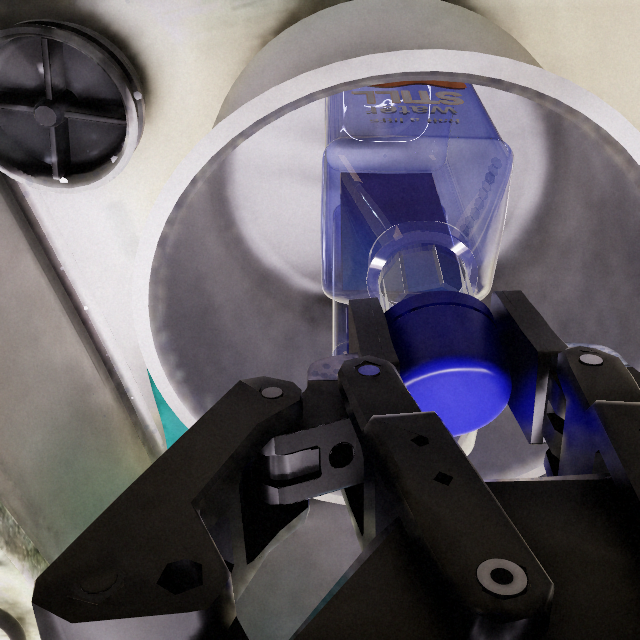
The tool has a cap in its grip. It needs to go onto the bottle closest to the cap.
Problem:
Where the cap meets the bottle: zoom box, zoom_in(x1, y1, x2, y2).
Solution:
zoom_in(350, 260, 530, 440)
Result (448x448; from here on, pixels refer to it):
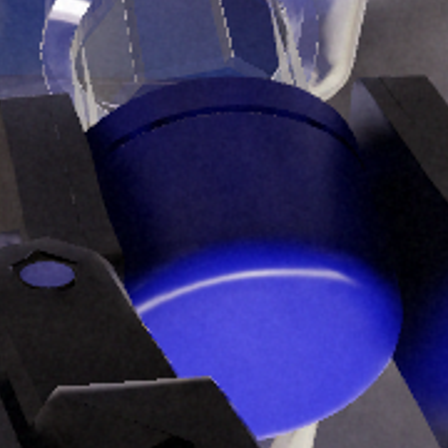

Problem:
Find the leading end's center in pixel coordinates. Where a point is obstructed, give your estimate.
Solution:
[206, 187]

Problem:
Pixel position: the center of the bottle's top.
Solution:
[200, 158]

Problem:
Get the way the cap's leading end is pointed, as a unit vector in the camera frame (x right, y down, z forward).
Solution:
[-0.05, -0.71, 0.70]

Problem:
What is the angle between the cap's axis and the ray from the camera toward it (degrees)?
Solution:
48°

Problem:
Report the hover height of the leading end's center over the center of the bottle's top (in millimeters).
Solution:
5 mm

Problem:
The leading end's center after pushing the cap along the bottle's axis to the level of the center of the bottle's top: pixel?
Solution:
[200, 157]

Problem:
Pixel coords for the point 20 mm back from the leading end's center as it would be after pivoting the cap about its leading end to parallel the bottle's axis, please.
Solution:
[231, 317]

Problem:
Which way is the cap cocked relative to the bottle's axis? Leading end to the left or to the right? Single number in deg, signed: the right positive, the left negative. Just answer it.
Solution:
-1

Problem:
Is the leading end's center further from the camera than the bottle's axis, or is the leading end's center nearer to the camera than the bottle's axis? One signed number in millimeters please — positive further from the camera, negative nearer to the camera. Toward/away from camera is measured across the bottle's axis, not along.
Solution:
0

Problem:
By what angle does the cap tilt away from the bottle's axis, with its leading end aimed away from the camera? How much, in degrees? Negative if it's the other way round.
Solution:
-10
